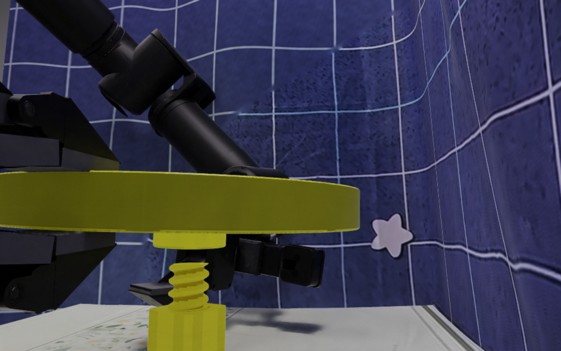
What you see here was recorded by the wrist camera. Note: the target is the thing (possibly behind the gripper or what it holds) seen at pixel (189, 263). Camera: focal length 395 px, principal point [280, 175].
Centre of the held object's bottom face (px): [189, 246]
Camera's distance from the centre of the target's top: 23.2 cm
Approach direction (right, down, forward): [0.01, 0.99, -0.15]
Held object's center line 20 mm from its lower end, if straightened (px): [190, 211]
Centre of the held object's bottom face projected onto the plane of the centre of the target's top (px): [189, 262]
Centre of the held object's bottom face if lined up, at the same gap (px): [190, 246]
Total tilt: 4°
